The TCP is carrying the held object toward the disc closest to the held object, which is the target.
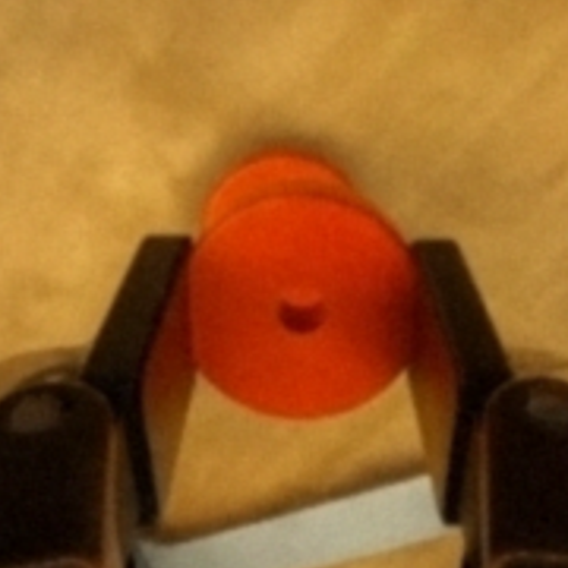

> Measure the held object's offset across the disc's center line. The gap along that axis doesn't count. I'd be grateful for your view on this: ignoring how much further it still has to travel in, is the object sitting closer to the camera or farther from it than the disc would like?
closer
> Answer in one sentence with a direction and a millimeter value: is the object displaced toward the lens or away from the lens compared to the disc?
It is displaced 5.7 mm toward the lens.
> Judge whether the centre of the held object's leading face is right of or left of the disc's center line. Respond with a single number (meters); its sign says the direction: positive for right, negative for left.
0.0038
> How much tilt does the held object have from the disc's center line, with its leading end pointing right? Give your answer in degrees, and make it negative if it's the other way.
0
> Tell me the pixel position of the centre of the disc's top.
(286, 240)
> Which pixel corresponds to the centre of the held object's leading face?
(303, 289)
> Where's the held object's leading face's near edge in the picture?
(313, 177)
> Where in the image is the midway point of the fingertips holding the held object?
(303, 289)
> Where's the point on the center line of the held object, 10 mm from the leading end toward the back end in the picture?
(302, 314)
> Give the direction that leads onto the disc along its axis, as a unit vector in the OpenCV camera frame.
[-0.05, -0.36, 0.93]
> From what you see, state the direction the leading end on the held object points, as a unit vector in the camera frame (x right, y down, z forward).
[-0.06, -0.36, 0.93]
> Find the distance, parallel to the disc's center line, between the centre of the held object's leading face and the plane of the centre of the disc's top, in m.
0.0421 m
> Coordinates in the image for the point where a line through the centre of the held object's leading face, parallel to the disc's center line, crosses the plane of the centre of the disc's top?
(306, 216)
